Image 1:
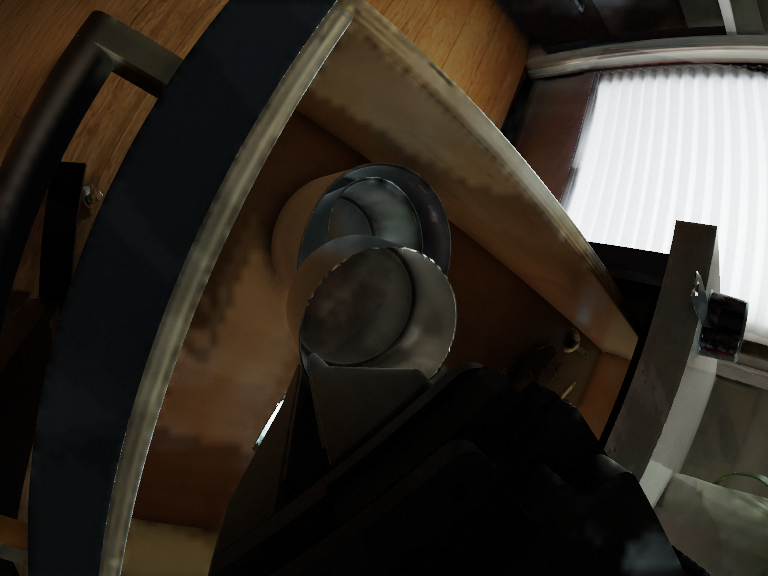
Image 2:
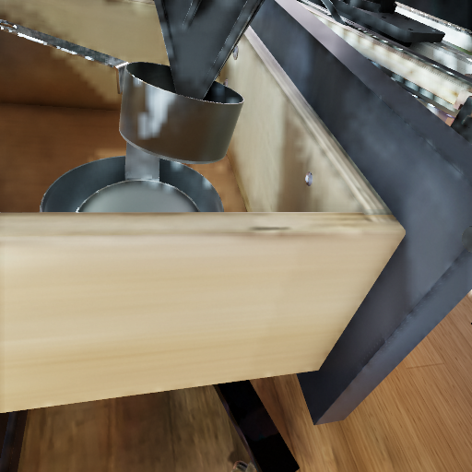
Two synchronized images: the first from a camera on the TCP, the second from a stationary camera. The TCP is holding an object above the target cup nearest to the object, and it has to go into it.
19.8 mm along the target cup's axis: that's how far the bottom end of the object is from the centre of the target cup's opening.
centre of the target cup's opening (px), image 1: [382, 256]
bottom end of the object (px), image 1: [354, 304]
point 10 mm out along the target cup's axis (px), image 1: [395, 259]
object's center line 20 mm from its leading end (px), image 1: [374, 322]
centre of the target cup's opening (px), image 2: [140, 204]
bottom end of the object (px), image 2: [172, 142]
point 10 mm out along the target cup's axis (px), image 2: [140, 188]
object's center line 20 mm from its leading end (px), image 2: [181, 103]
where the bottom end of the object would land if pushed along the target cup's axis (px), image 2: [170, 175]
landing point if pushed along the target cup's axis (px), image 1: [330, 293]
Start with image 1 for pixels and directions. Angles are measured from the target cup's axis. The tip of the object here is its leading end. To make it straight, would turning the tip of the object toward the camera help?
Yes
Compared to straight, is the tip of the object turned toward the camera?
No
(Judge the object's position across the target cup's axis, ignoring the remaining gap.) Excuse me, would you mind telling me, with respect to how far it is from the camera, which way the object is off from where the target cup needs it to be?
Too near the camera
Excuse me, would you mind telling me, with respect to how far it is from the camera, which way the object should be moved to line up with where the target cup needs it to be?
Farther from the camera
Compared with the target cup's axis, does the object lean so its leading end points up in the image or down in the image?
up
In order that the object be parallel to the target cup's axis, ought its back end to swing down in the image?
no
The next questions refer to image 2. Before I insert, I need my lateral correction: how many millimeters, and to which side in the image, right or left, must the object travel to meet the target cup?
14.2 mm, left
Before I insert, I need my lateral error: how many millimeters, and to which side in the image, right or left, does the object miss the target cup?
14.2 mm, right
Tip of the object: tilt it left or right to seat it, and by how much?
Right by 8°
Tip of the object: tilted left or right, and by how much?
Left by 8°
